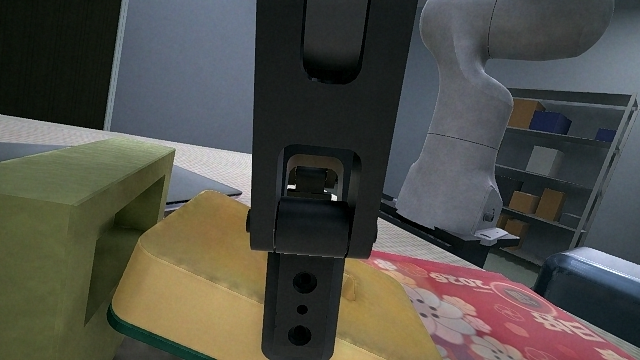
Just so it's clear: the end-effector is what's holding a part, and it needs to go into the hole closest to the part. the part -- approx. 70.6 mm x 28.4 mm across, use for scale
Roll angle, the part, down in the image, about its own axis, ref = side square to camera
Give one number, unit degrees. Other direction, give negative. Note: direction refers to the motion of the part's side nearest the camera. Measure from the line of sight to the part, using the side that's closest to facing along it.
+30
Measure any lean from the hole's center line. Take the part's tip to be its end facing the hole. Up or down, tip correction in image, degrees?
Down 16°
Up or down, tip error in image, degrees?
Up 16°
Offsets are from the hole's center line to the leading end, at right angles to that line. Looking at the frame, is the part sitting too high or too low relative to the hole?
Too low
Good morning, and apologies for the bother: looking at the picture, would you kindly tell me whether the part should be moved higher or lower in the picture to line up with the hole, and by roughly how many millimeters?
Higher, by 1 mm
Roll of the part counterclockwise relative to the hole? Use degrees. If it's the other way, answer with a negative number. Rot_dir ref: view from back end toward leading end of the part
+3
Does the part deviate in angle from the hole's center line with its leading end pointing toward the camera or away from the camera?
Away
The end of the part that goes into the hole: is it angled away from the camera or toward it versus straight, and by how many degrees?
Away from the camera, 4°
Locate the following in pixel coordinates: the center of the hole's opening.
[135, 230]
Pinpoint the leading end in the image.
[165, 236]
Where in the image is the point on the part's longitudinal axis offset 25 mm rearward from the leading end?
[223, 262]
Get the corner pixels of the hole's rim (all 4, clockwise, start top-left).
[98, 227], [165, 173], [155, 231], [83, 328]
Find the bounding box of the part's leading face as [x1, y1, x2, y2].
[100, 187, 205, 314]
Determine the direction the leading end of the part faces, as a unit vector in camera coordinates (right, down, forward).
[-0.88, -0.45, -0.12]
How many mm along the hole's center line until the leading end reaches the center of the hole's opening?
11 mm
